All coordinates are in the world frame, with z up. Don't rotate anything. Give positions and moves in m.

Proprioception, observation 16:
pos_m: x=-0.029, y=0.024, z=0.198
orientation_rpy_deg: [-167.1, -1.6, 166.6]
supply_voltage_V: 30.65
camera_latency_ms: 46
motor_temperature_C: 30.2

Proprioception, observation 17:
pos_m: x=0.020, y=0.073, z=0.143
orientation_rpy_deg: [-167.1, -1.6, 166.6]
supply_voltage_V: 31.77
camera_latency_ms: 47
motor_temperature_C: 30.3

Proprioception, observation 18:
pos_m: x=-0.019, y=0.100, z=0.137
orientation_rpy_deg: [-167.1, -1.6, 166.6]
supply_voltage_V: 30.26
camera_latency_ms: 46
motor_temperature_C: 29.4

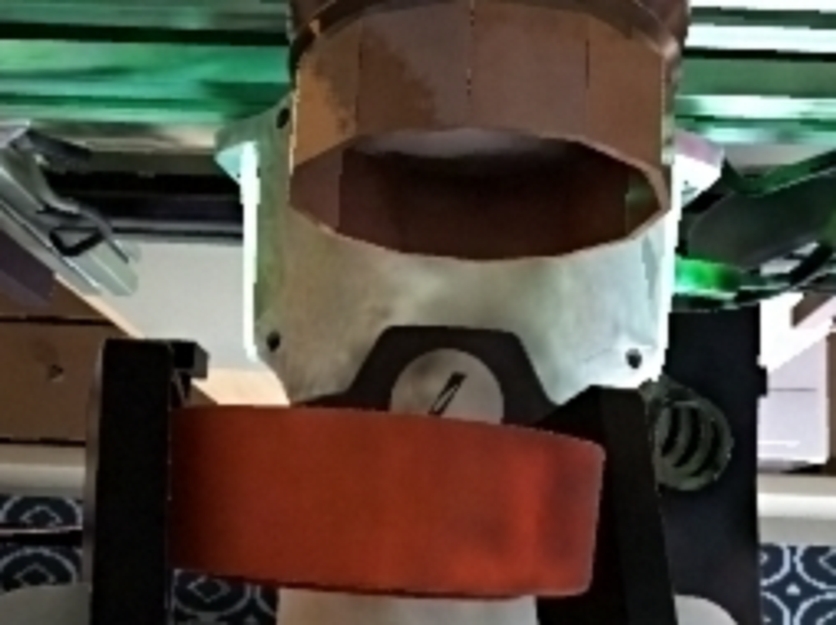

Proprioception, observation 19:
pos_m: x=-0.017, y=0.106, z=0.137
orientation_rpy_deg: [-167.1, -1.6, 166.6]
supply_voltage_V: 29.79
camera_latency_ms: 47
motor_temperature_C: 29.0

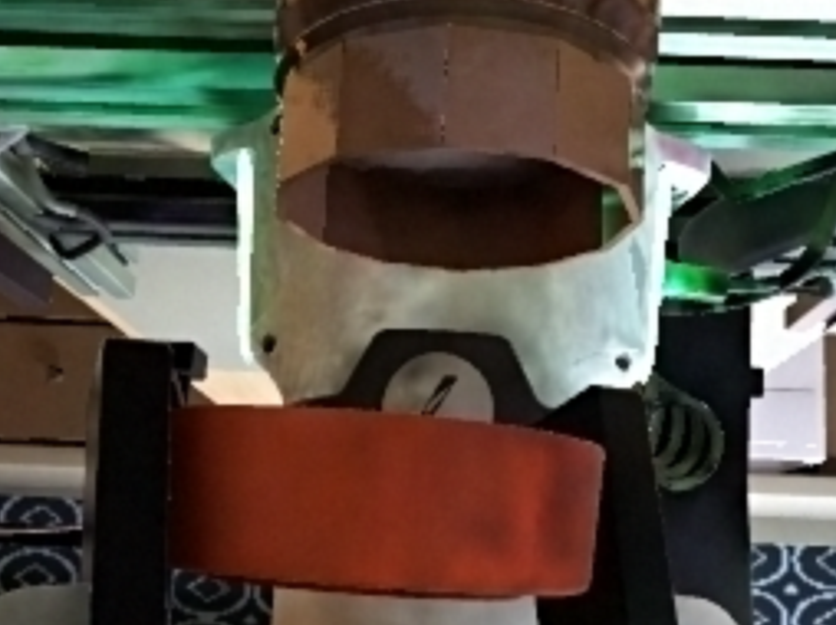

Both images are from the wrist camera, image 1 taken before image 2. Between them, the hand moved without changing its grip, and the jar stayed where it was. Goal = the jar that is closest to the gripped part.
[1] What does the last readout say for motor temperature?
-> 29.0 C
